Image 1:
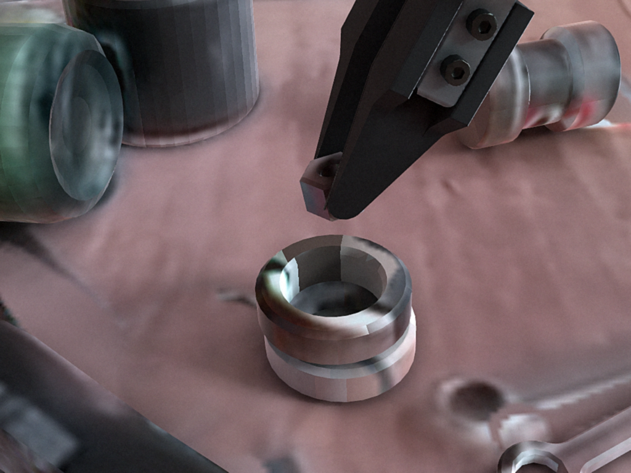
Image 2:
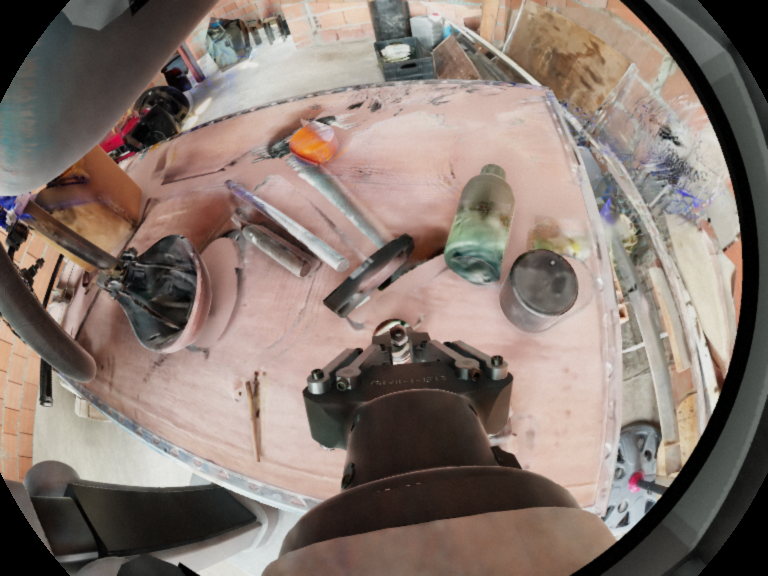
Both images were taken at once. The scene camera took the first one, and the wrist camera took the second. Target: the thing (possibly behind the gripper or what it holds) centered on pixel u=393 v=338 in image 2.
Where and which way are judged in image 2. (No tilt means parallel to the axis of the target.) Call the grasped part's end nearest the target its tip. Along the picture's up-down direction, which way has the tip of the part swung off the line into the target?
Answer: Downward
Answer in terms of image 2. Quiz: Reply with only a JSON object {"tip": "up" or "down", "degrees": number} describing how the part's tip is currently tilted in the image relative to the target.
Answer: {"tip": "down", "degrees": 8}
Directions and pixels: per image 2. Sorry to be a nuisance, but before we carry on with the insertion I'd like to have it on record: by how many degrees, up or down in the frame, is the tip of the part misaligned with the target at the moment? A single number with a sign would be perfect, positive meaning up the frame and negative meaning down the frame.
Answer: -8°
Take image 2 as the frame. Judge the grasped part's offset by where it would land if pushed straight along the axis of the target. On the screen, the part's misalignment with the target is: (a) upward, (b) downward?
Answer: (b) downward
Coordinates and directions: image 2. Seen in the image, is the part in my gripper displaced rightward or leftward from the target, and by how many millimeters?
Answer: Rightward, 6 mm
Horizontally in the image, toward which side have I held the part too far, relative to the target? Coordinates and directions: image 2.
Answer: The right.
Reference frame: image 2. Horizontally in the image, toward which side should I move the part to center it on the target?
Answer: The left.
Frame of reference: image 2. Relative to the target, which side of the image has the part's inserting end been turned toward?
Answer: Left
